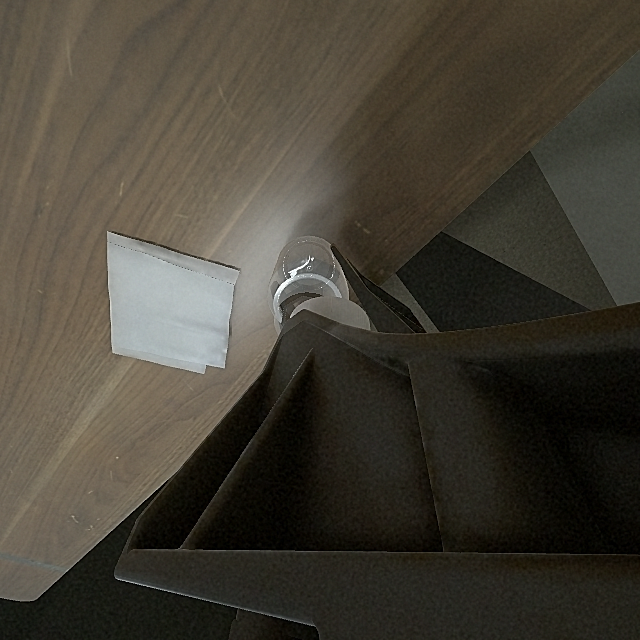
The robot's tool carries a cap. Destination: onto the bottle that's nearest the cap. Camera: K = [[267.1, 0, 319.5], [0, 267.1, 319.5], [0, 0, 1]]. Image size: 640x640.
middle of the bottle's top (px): (307, 319)
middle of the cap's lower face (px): (329, 326)
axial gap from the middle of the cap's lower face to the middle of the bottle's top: 7 mm
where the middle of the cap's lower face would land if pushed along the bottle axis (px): (328, 319)

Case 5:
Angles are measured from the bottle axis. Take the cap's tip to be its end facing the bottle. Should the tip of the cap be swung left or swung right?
It should be swung left.

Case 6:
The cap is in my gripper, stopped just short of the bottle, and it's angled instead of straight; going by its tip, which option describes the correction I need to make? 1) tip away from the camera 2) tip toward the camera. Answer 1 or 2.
1

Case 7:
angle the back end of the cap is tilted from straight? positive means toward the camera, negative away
-14°
